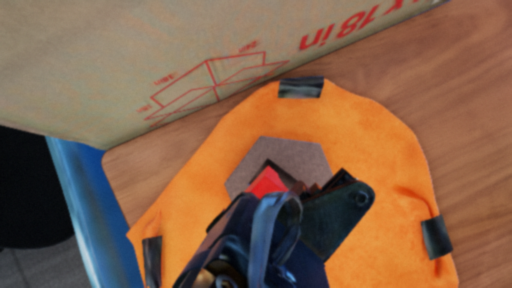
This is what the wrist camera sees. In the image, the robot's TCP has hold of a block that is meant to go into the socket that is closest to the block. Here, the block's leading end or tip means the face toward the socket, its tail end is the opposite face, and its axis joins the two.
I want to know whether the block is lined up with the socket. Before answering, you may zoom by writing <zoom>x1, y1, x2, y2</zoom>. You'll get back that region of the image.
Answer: <zoom>220, 100, 380, 260</zoom>
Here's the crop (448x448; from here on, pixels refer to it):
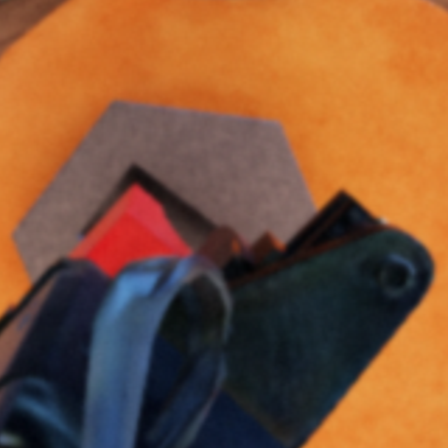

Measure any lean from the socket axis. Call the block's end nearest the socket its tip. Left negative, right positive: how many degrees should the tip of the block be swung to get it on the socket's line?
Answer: -8°

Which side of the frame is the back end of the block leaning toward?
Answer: Left

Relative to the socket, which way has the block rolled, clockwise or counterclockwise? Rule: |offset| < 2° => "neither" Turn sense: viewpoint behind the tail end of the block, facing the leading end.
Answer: Clockwise

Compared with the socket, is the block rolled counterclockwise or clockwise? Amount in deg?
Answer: Clockwise, 4°

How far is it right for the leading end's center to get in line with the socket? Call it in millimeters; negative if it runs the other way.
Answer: 3.8

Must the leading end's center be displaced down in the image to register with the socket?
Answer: No

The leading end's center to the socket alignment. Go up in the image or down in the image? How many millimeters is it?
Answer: Up, 4.4 mm

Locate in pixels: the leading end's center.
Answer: [179, 290]

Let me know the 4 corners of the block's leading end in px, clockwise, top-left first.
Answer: [135, 182], [297, 324], [223, 397], [66, 258]

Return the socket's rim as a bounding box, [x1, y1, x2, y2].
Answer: [76, 162, 281, 350]

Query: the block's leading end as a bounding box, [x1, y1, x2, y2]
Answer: [66, 182, 297, 397]

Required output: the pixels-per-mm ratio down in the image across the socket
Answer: 3.2

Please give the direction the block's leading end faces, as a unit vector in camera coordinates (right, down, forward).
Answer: [0.11, -0.12, 0.99]

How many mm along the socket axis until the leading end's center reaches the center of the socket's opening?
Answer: Can't tell exactly when looking along the axis: roughly 22 to 44 mm. A side view would settle it.

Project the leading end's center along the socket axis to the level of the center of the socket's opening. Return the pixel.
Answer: [167, 270]
